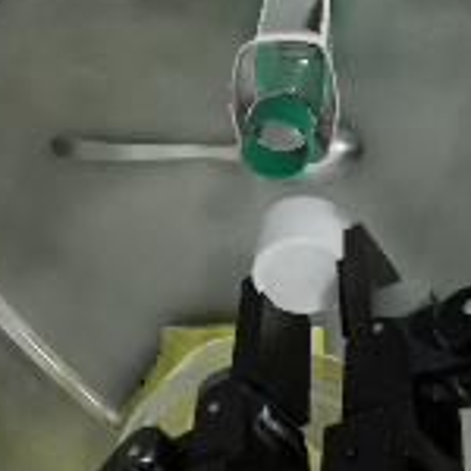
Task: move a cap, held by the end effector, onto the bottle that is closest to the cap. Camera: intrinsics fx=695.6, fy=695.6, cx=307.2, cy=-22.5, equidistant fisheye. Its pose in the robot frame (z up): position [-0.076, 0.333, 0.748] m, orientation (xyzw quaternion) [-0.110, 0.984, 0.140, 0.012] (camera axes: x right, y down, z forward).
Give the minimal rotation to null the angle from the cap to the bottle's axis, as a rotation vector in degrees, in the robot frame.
[-1, 0, 0]
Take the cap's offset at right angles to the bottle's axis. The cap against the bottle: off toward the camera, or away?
away
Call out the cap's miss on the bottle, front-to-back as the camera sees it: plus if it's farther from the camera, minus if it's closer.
+6.8 mm
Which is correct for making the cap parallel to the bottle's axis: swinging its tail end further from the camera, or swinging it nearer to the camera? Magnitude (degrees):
Further, 1°
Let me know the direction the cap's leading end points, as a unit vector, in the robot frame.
[0.00, 0.02, -1.00]
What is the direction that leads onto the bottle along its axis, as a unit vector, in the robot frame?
[0.00, 0.00, -1.00]
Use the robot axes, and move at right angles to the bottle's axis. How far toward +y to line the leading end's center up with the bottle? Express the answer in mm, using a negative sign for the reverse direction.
-5.8
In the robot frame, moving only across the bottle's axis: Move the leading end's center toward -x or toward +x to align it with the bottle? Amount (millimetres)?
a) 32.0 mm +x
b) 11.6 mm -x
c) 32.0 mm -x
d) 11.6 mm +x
d
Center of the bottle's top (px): [275, 150]
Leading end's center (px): [305, 234]
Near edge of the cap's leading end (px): [311, 196]
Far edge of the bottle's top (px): [272, 179]
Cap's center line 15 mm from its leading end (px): [302, 270]
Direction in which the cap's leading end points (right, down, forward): [0.05, -0.25, 0.97]
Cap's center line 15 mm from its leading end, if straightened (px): [302, 271]
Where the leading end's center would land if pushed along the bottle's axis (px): [311, 175]
